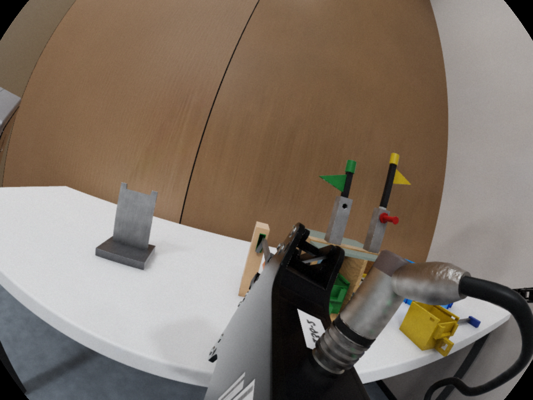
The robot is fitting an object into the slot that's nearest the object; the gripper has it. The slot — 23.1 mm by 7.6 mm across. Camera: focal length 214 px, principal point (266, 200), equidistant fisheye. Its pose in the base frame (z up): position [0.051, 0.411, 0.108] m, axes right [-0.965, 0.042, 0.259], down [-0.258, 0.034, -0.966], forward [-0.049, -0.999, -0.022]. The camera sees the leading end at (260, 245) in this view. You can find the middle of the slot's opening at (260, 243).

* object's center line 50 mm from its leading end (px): (262, 256)
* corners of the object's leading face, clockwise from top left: (263, 237), (266, 239), (258, 252), (255, 250)
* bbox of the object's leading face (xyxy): [255, 237, 266, 252]
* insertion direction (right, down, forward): [-0.04, -0.03, 1.00]
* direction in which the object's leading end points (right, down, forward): [-0.06, -0.03, 1.00]

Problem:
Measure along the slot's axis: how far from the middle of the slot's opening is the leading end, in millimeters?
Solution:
Hard to tell from nearly end-on: roughly 0 to 21 mm. A look from the side would settle it.
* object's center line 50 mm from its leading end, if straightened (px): (261, 256)
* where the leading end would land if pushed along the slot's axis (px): (260, 244)

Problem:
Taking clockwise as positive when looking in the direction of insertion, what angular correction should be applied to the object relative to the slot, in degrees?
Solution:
-18°

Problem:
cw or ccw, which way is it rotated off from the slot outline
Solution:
cw

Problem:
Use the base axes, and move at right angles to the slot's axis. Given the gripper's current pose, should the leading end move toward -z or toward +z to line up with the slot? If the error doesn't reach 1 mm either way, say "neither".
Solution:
+z

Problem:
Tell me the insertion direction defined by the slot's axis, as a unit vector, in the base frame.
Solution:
[0.00, -1.00, 0.00]

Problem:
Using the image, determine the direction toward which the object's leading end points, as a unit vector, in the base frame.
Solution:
[0.01, -1.00, -0.01]

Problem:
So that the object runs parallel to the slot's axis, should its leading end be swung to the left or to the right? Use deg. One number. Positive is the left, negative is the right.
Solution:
-1

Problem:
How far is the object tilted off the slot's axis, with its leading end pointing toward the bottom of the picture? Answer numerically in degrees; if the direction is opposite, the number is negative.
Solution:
0

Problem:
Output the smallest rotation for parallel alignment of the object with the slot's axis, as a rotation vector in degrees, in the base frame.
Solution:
[0, 0, -1]
